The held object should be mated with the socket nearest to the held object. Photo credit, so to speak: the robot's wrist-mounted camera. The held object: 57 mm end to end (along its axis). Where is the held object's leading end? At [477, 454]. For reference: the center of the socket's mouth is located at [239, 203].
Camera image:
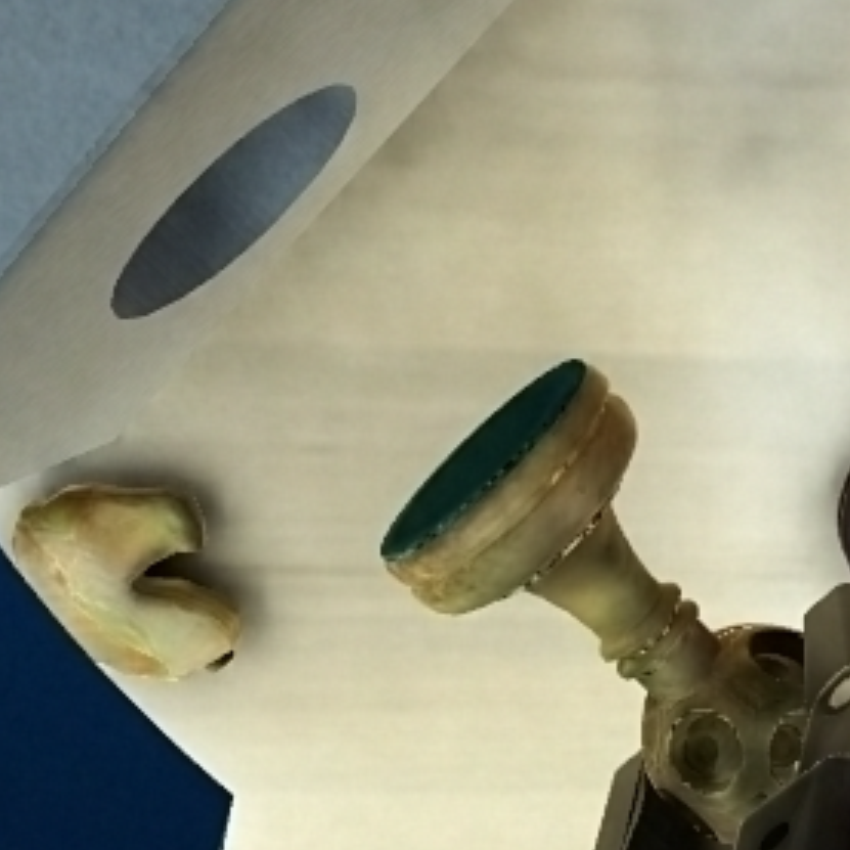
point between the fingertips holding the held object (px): [786, 730]
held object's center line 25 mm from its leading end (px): [636, 618]
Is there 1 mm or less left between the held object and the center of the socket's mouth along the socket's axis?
no
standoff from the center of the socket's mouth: 34.0 mm
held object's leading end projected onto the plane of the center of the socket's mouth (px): [233, 198]
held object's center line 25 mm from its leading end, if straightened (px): [640, 625]
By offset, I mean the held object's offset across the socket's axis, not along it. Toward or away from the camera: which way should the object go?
Away from the camera
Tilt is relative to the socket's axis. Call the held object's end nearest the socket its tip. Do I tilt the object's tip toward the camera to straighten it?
No.
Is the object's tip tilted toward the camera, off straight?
Yes.
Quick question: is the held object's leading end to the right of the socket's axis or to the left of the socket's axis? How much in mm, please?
0.0 mm
